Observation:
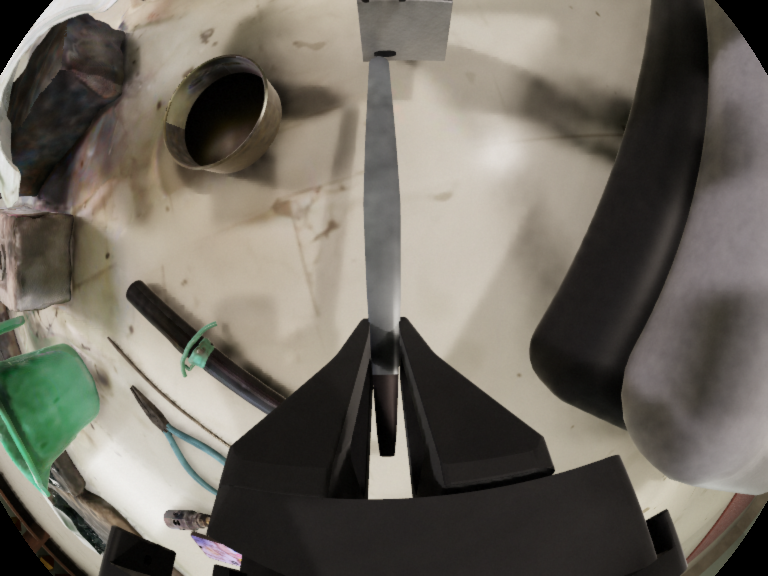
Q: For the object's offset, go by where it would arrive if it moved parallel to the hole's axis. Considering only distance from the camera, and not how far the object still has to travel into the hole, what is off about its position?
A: It is too far from the camera
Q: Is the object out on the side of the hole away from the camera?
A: Yes
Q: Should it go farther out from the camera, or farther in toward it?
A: Farther in toward the camera, 2.7 mm.
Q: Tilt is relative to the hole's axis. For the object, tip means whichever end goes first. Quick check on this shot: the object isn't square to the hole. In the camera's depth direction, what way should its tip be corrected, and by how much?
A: Away from the camera, 2°
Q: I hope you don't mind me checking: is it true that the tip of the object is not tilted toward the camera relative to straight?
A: No
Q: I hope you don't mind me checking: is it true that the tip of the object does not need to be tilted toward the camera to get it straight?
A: Yes
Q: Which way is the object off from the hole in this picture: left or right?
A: left
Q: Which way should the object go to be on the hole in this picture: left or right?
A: right
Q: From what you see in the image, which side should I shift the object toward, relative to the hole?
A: The right
